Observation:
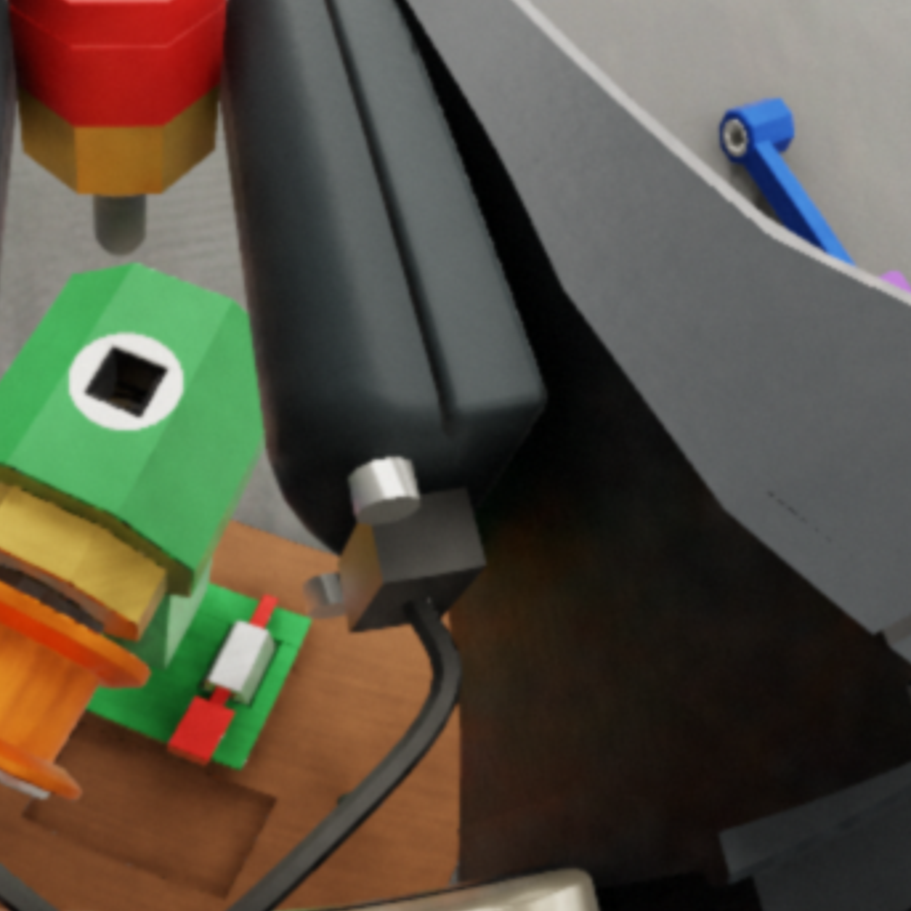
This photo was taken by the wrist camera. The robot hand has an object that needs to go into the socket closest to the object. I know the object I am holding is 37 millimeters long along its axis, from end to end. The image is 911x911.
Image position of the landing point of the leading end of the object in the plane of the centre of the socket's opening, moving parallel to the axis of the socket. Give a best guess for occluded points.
(125, 359)
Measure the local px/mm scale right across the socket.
8.8
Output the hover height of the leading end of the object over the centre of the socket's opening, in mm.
24.6 mm
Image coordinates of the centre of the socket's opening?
(126, 380)
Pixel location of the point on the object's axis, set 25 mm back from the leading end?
(117, 56)
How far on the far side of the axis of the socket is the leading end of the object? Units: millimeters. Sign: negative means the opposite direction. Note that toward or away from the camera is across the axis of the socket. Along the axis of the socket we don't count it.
2.9
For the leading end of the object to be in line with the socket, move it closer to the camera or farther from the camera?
Closer
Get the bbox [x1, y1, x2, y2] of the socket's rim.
[86, 348, 165, 414]
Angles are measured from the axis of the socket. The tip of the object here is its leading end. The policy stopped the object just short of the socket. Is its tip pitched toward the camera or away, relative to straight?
Its tip is pitched toward the camera.
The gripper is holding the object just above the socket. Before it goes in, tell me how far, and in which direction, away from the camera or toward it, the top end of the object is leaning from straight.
2 degrees, away from the camera
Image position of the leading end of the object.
(120, 243)
